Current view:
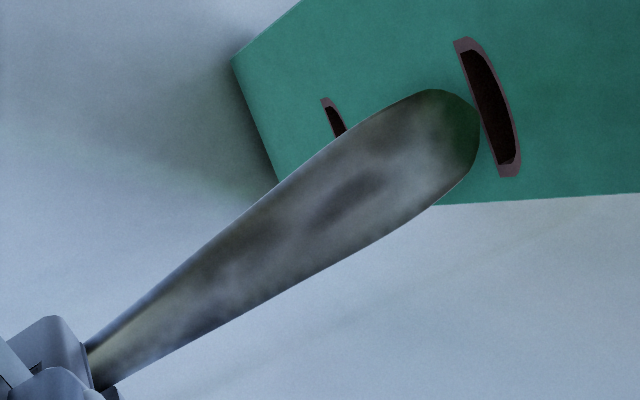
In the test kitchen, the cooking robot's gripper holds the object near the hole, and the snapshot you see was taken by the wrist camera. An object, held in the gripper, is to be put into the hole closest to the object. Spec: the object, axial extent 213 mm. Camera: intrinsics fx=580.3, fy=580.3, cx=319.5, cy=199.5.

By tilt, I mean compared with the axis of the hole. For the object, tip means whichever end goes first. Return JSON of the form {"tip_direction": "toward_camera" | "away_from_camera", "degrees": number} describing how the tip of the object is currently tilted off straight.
{"tip_direction": "toward_camera", "degrees": 8}
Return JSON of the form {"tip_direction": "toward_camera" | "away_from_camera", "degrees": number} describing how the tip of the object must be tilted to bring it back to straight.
{"tip_direction": "away_from_camera", "degrees": 8}
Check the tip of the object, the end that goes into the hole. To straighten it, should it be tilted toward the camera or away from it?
Away from it
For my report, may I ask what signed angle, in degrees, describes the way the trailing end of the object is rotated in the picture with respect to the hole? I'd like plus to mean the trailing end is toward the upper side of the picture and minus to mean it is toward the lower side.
-7°
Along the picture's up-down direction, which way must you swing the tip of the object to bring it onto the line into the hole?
Downward
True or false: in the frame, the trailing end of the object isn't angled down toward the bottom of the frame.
False
